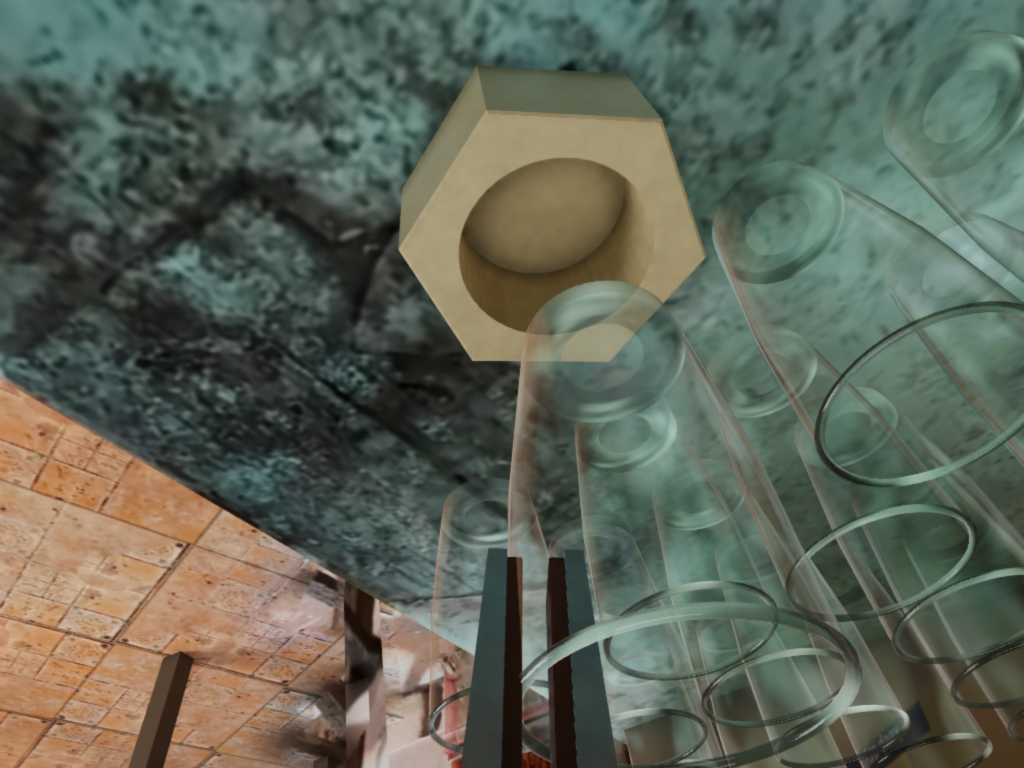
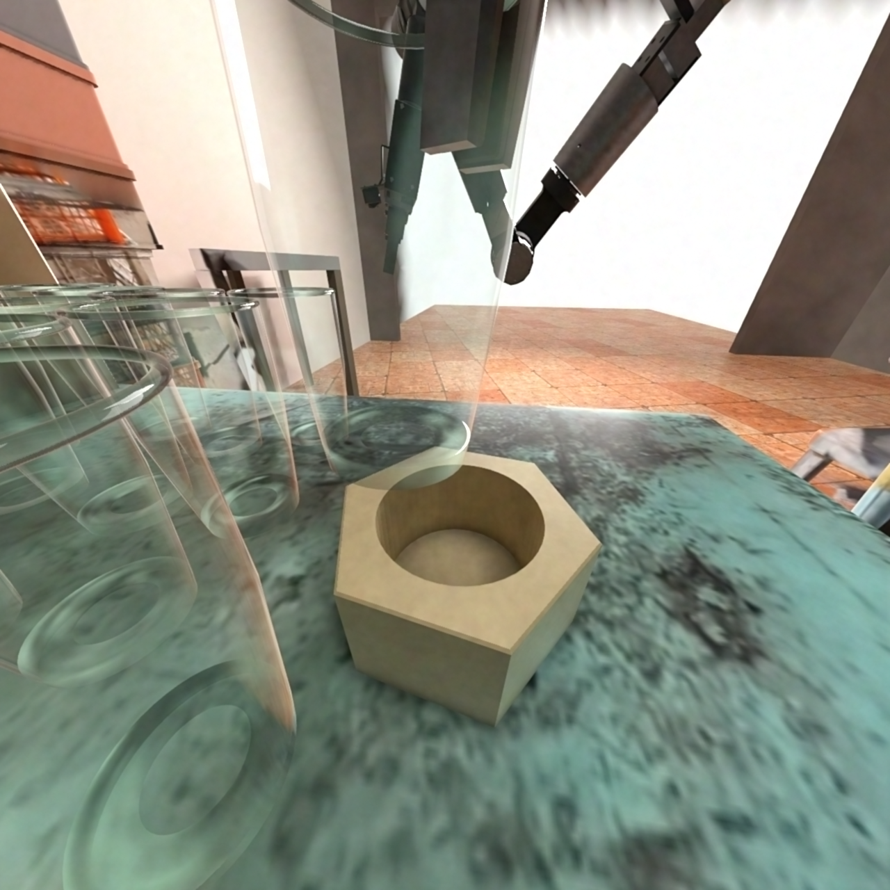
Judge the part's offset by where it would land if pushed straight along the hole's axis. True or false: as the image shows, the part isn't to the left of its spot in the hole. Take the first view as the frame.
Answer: True

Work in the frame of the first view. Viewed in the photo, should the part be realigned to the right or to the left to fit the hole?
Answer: Left

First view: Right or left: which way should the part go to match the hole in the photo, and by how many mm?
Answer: Left, 4 mm

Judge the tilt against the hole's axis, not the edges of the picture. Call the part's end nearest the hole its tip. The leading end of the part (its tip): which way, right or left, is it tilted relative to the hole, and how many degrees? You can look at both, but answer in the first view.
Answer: Right, 3°

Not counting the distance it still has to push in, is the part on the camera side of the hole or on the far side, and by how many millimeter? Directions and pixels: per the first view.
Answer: On the far side, 21 mm.

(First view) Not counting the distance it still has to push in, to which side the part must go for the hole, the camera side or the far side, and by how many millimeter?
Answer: To the camera side, 21 mm.
